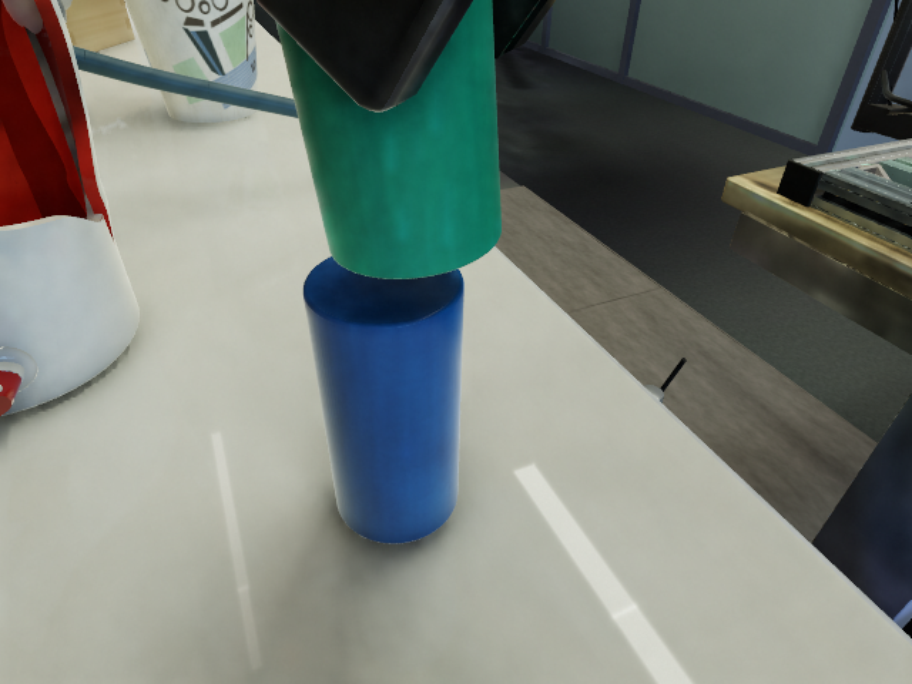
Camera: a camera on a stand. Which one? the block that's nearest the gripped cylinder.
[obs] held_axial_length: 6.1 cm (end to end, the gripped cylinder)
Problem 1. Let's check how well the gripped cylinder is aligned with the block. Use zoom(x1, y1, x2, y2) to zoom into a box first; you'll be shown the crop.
zoom(270, 30, 670, 430)
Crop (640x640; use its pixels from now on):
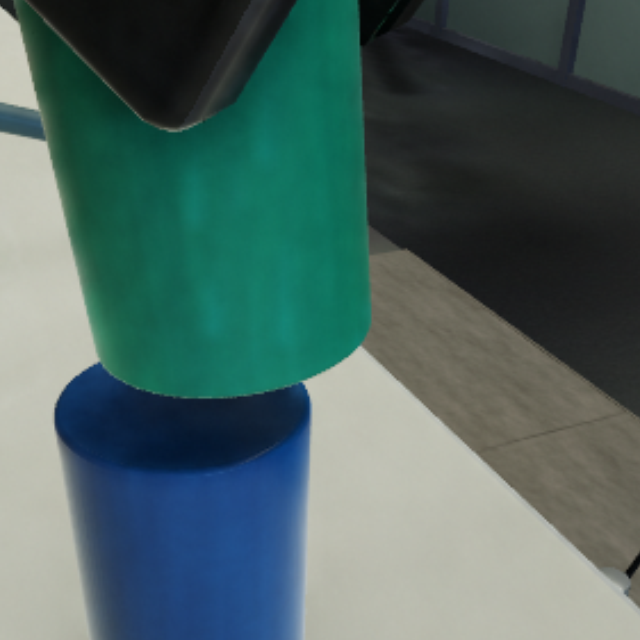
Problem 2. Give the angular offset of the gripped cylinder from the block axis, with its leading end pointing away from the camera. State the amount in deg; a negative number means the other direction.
-1.1
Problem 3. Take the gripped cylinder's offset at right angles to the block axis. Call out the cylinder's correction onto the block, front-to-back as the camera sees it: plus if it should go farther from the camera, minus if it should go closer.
+2.6 mm
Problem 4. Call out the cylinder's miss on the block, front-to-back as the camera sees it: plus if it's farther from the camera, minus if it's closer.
-2.6 mm
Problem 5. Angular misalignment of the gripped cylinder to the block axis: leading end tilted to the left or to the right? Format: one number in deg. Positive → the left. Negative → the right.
-5.7
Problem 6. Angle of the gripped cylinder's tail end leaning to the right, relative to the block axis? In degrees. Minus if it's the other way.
-5.7
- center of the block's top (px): (183, 399)
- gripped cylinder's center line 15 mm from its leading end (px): (215, 193)
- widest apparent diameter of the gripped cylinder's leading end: 276 px
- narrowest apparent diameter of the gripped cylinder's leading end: 123 px
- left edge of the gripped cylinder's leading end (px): (97, 347)
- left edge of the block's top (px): (51, 403)
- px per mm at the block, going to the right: 8.7
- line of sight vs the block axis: 59.3 degrees
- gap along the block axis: 9.8 mm
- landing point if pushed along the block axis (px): (236, 408)
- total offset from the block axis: 6.5 mm
